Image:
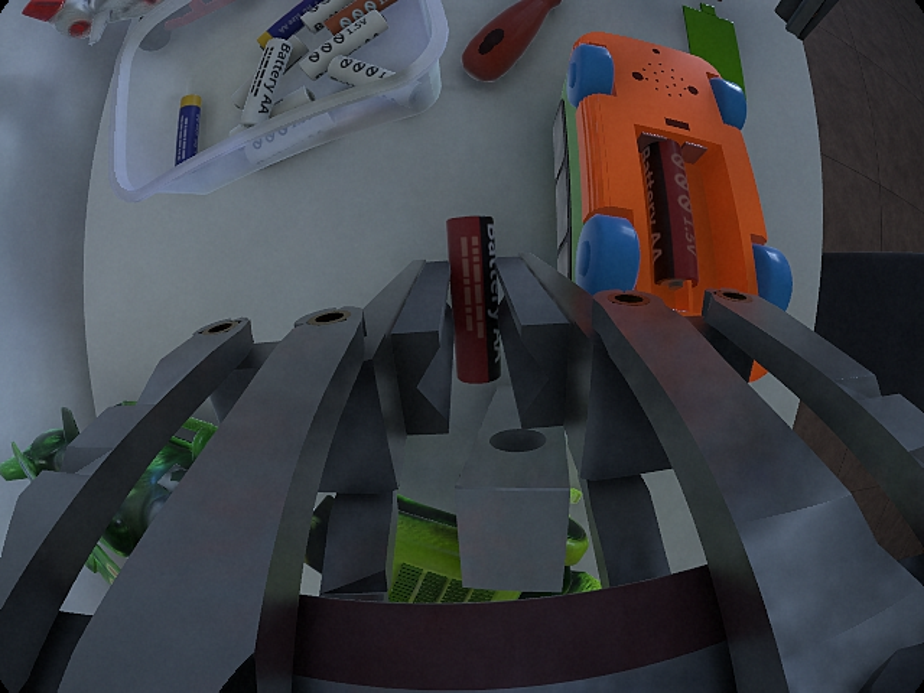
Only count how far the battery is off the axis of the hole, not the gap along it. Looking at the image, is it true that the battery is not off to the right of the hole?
Yes

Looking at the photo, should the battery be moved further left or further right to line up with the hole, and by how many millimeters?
Further right, 12 mm

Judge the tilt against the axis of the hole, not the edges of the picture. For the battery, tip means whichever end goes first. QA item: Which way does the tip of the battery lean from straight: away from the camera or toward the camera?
The tip leans 4° away from the camera.
